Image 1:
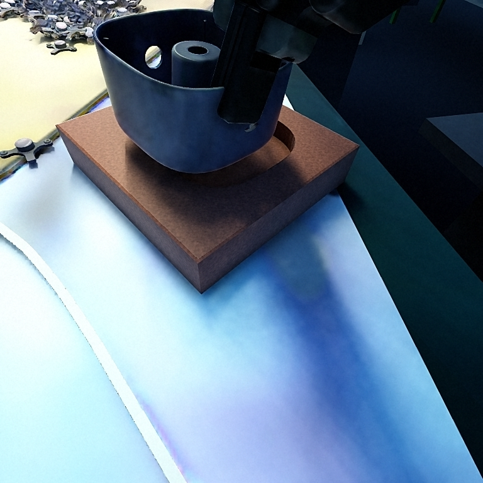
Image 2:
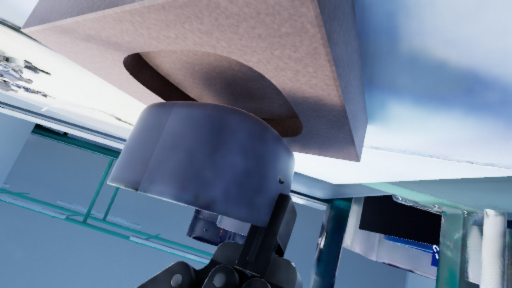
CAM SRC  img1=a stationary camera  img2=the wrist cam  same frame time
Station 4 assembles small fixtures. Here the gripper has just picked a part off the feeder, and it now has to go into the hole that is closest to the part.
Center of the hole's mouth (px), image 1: (219, 135)
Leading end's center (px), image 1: (197, 126)
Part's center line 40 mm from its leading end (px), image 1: (197, 50)
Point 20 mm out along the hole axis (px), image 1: (219, 104)
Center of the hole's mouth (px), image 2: (218, 103)
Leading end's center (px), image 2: (224, 133)
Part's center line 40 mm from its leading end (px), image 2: (202, 202)
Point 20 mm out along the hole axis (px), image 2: (205, 138)
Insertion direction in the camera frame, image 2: [0.28, -0.93, 0.24]
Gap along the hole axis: 11 mm
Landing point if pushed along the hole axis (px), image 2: (230, 116)
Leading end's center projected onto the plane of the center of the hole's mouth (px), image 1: (198, 143)
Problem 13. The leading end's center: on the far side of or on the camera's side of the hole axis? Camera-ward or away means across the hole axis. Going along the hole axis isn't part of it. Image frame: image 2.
Far side
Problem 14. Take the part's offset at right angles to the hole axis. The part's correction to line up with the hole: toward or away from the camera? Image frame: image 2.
Toward
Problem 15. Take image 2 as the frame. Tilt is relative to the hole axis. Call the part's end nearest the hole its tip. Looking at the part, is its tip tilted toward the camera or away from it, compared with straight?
away
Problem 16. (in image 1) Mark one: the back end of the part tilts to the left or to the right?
right
